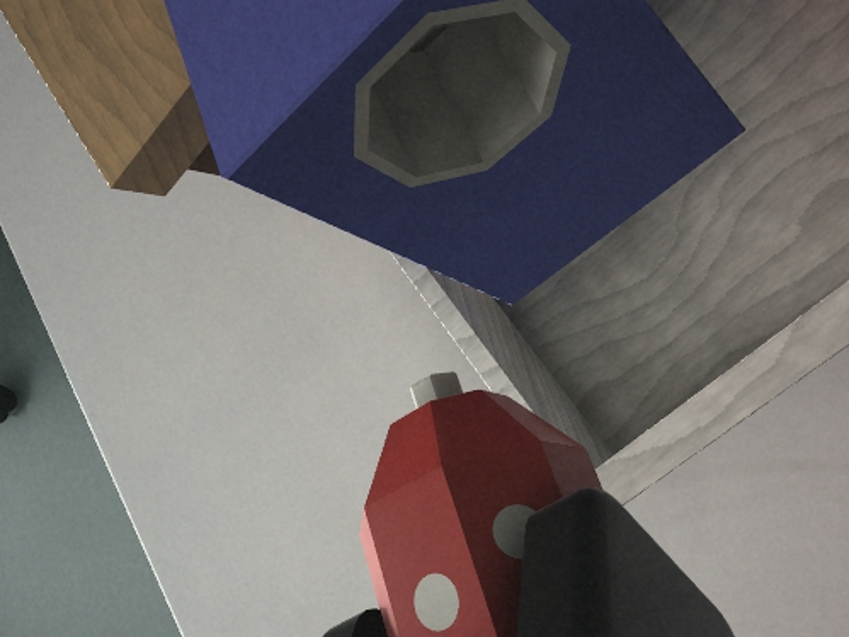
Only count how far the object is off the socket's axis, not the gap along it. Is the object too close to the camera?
No.

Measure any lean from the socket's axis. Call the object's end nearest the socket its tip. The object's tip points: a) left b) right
b

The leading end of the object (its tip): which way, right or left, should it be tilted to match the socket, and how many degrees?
Left, 5°

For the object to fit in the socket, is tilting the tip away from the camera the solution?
Yes

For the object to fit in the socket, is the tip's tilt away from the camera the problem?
No

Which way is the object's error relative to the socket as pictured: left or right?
Left

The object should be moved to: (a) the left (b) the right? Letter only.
b
